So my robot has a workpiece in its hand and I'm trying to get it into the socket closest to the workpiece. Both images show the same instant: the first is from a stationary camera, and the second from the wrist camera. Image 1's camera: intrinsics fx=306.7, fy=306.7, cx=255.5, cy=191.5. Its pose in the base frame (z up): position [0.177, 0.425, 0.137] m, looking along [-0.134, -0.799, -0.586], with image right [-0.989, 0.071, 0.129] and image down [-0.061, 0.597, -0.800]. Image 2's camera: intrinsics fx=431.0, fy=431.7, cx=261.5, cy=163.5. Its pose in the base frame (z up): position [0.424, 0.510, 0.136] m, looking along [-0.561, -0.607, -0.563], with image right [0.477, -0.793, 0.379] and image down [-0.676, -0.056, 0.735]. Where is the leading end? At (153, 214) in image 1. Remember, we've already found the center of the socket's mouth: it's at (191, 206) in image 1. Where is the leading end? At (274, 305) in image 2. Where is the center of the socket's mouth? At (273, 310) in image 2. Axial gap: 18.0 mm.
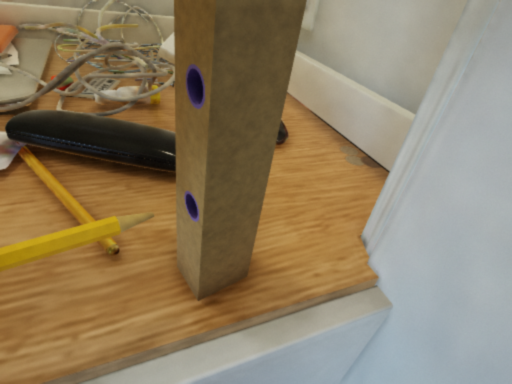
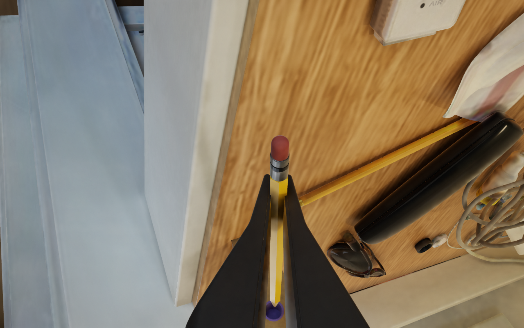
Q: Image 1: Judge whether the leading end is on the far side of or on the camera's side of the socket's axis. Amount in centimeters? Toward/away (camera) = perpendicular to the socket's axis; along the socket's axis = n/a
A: Camera's side, 0.19 cm

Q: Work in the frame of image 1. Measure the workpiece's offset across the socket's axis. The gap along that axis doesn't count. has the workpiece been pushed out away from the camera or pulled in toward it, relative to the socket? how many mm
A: pulled in toward the camera, 1.9 mm

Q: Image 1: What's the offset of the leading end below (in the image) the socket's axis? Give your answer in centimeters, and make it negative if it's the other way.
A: -0.17

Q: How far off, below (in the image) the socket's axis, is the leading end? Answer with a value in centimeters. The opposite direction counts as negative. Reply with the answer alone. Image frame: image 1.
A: -0.17
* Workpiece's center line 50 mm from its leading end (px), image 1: (8, 257)
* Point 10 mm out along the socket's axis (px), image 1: (171, 212)
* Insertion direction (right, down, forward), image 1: [0.80, -0.26, 0.54]
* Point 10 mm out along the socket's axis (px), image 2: (273, 305)
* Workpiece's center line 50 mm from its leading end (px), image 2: (275, 277)
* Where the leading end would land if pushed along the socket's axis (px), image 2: (274, 314)
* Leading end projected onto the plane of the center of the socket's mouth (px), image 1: (191, 202)

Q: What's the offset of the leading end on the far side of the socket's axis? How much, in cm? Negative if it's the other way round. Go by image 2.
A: -0.24

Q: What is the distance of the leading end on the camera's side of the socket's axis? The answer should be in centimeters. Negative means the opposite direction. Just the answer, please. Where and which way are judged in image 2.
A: 0.24
